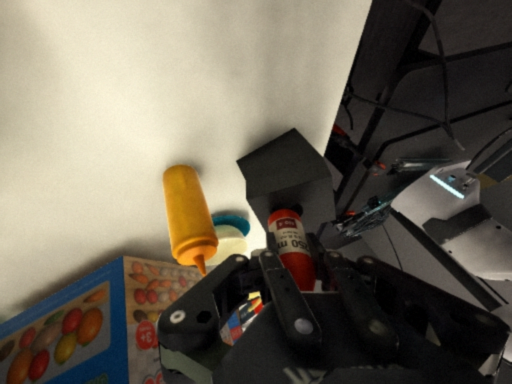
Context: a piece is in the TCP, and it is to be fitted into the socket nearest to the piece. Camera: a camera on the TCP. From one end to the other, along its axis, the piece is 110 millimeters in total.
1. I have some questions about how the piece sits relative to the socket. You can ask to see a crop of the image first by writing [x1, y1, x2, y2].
[200, 170, 360, 330]
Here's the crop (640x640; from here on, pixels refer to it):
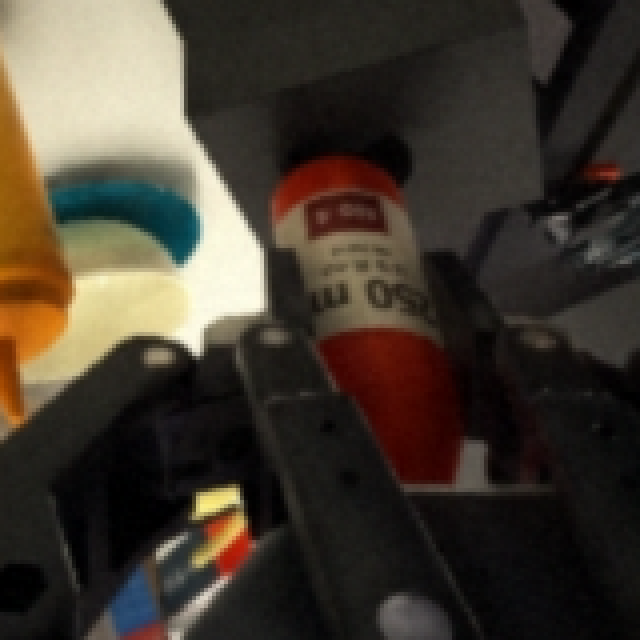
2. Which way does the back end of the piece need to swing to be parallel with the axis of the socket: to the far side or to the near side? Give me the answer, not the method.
far side
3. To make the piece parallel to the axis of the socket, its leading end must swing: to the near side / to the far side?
near side
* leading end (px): [333, 200]
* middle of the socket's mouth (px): [344, 173]
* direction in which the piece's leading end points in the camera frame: [-0.02, -0.55, 0.84]
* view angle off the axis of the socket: 52.7 degrees
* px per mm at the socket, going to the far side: 2.3
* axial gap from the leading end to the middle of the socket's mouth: 8.4 mm
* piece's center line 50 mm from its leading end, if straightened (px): [371, 395]
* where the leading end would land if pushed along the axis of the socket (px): [328, 174]
